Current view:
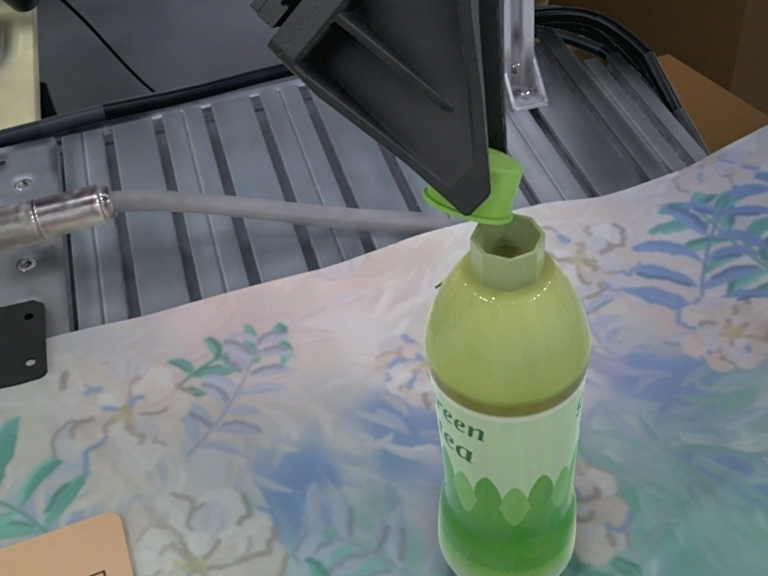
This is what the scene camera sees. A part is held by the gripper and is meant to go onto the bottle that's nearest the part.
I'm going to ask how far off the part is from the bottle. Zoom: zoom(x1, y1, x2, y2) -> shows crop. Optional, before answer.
zoom(330, 50, 620, 340)
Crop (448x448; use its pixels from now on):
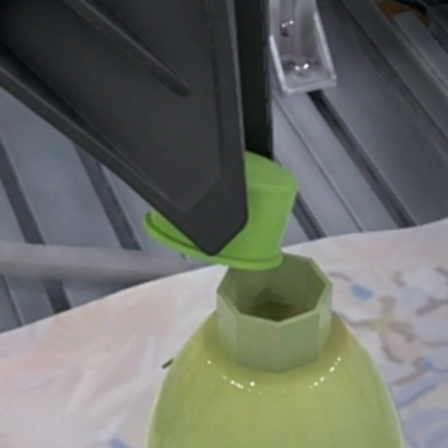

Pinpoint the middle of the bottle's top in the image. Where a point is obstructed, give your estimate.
(274, 287)

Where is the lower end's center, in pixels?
(211, 241)

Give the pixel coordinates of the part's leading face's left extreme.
(142, 223)

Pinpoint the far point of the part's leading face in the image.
(204, 219)

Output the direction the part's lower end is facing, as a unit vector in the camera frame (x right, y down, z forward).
[-0.24, 0.90, 0.37]

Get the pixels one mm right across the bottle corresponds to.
4.3

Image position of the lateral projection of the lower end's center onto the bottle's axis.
(274, 253)

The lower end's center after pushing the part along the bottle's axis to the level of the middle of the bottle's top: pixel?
(212, 275)

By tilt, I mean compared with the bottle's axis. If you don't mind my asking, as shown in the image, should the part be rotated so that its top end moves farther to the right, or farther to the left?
Its top end should move 16° farther to the left.

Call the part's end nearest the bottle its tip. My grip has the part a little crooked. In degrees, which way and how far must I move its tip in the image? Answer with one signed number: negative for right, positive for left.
-16°

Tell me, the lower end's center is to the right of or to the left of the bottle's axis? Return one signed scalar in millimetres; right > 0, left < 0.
-14.3

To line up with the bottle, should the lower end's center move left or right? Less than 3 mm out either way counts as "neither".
right

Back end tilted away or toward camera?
away

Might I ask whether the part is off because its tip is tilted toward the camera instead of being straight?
Yes

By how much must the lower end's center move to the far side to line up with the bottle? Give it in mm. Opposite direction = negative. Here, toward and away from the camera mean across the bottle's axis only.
-4.5

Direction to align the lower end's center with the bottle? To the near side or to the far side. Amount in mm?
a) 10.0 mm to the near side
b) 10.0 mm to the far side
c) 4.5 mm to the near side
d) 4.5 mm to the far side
c
